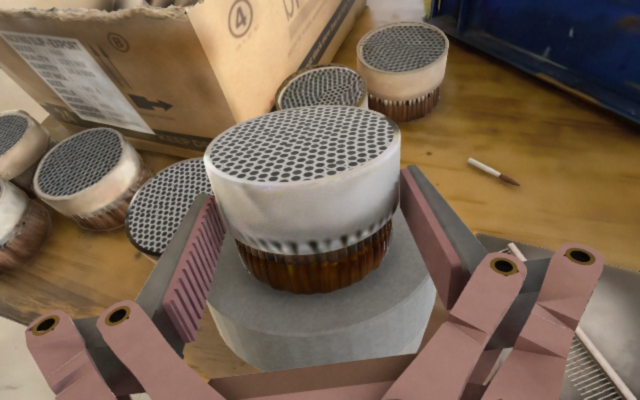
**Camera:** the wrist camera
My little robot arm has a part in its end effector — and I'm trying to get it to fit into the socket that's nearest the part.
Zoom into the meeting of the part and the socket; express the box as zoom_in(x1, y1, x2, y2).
zoom_in(130, 50, 470, 390)
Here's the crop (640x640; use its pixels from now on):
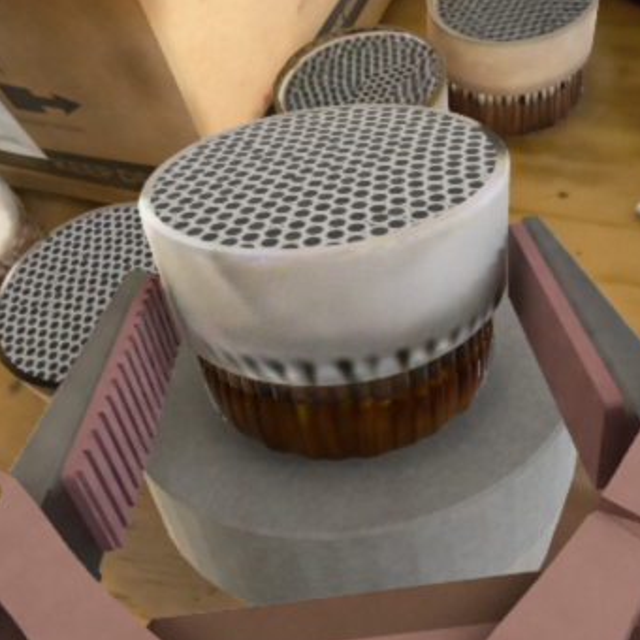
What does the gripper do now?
Shift the part 8.3 mm away from the camera. Then push it straight in.
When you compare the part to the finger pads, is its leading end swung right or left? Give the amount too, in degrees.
1° left
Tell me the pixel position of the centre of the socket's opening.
[349, 344]
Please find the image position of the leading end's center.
[349, 356]
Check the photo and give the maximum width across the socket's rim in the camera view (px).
292
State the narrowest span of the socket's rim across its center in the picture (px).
179
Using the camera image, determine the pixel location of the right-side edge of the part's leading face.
[485, 335]
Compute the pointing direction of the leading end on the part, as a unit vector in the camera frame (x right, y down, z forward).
[0.11, 0.83, 0.54]
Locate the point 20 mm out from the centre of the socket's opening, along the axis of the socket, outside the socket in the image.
[339, 286]
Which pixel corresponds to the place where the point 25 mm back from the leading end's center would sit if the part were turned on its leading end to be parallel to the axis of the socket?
[337, 278]
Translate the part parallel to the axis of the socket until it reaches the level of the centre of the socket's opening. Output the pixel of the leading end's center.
[350, 363]
